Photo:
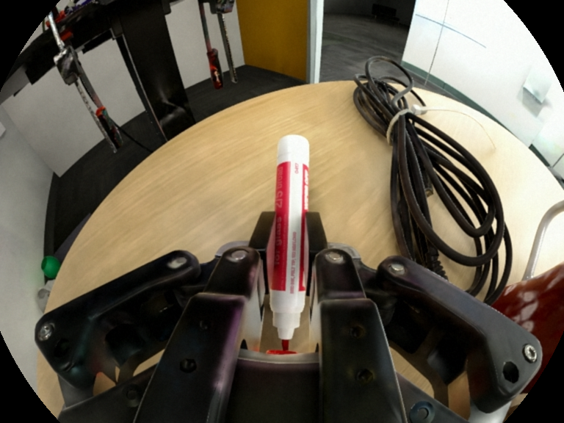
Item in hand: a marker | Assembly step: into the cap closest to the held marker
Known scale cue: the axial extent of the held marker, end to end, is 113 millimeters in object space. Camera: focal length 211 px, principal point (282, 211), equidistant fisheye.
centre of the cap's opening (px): (282, 352)
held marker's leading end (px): (285, 349)
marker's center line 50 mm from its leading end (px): (289, 251)
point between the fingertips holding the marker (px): (290, 229)
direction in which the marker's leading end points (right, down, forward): [-0.05, 0.96, -0.29]
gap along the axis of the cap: 1.4 mm
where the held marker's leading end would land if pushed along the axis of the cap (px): (285, 352)
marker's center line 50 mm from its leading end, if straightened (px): (288, 256)

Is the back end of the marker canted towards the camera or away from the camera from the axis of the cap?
towards

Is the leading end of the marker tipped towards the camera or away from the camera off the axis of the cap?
away

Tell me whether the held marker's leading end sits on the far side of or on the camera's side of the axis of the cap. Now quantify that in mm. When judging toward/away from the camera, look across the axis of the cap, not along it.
Unclear from this view: somewhere between 10.0 mm to the camera's side and 9.0 mm to the far side. I'd look again from closer, or from another side.

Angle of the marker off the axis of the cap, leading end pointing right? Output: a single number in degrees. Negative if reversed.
-1
